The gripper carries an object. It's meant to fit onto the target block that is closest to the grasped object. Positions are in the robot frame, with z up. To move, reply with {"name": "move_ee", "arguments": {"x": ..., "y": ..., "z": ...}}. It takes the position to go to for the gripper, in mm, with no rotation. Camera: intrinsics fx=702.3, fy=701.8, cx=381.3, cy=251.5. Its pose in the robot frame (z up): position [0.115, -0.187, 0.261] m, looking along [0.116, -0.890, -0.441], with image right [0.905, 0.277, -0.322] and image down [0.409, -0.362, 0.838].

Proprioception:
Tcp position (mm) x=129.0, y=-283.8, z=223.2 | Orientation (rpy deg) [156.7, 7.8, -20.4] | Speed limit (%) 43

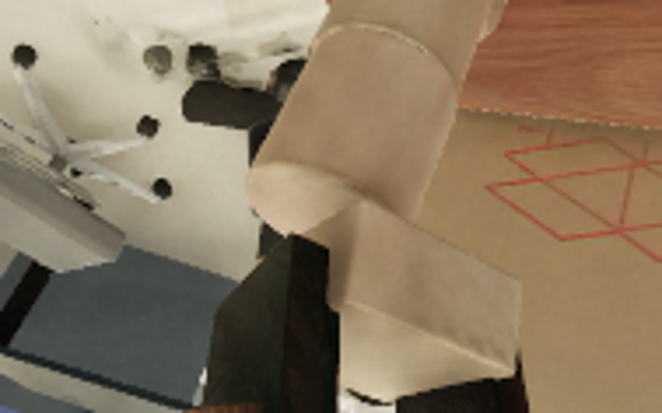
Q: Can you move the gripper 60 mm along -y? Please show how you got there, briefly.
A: Now at x=129.0, y=-283.8, z=223.2
Move by x=0.0, y=-60.0, z=0.0
x: 129.0 + 0.0 = 129.0
y: -283.8 - 60.0 = -343.8
z: 223.2 + 0.0 = 223.2
Answer: {"name": "move_ee", "arguments": {"x": 129.0, "y": -343.8, "z": 223.2}}
